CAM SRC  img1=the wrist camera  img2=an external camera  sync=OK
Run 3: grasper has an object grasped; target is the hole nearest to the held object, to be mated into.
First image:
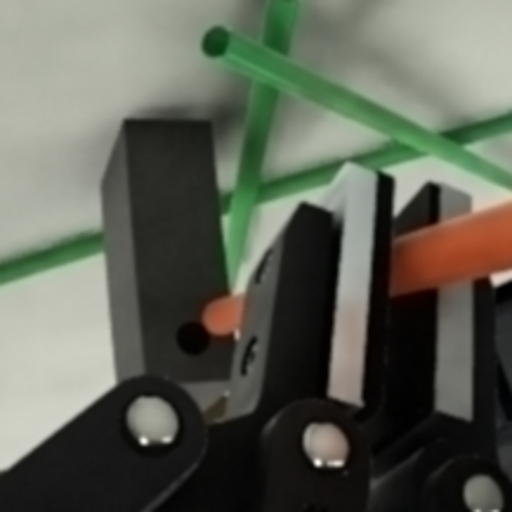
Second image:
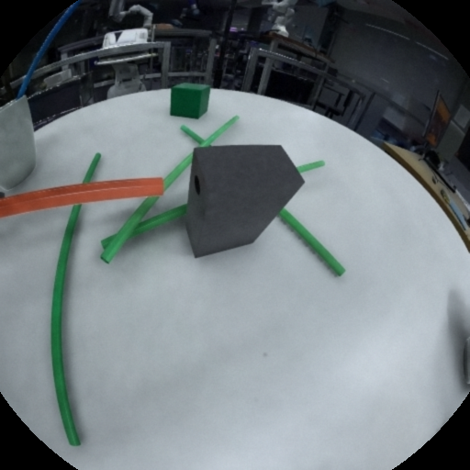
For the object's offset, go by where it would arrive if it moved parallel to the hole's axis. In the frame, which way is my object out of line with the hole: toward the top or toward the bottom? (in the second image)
top

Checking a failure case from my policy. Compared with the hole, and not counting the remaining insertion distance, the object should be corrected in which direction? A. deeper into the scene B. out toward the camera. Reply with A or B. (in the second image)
B

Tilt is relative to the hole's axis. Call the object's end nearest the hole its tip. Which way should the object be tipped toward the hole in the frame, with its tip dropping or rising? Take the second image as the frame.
rising

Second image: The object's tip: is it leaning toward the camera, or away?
away

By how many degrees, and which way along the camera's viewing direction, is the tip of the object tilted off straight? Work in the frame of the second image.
9.6° away from the camera
